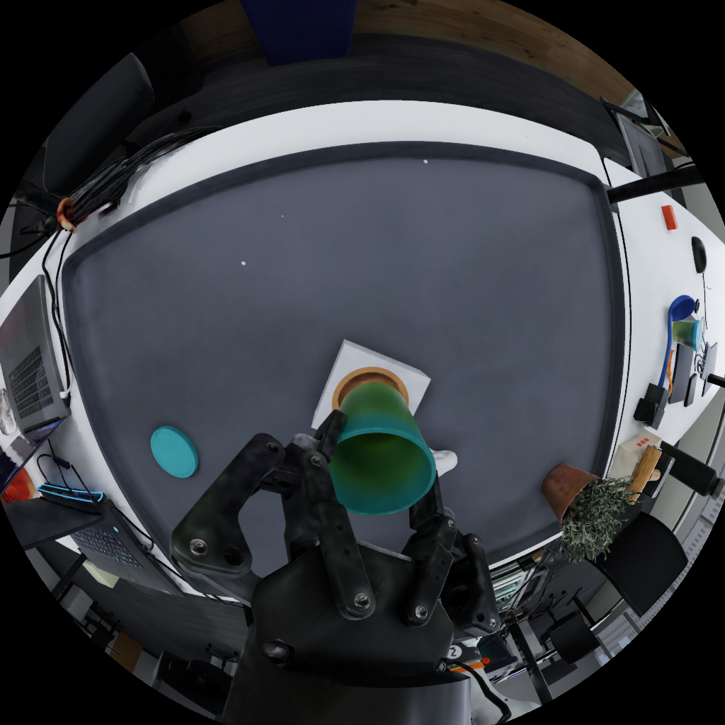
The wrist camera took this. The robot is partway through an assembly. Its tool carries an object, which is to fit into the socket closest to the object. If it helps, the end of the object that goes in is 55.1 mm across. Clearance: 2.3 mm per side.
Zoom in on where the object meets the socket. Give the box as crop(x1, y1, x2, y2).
crop(290, 280, 510, 500)
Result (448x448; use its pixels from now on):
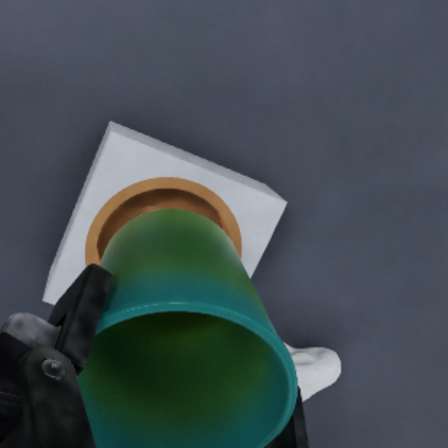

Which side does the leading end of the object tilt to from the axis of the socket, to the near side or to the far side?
Near side

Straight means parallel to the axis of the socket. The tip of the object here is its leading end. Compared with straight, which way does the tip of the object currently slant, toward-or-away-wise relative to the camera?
Toward the camera

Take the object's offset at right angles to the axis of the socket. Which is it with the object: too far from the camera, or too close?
Too close to the camera, 5 mm.

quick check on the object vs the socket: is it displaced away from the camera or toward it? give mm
toward the camera, 5 mm

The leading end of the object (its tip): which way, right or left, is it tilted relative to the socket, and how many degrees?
Right, 7°

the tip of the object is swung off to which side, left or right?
right

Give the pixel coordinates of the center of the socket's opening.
(164, 254)

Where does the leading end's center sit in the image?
(170, 268)

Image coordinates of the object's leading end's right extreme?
(235, 252)

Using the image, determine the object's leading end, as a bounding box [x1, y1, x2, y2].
[103, 207, 236, 323]

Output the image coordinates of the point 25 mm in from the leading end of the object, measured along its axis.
(171, 303)

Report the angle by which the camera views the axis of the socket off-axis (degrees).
22

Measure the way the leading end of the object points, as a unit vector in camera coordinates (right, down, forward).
[0.02, -0.31, 0.95]

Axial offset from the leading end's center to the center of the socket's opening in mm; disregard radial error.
28 mm

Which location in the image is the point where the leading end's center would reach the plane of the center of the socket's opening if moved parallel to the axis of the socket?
(162, 244)
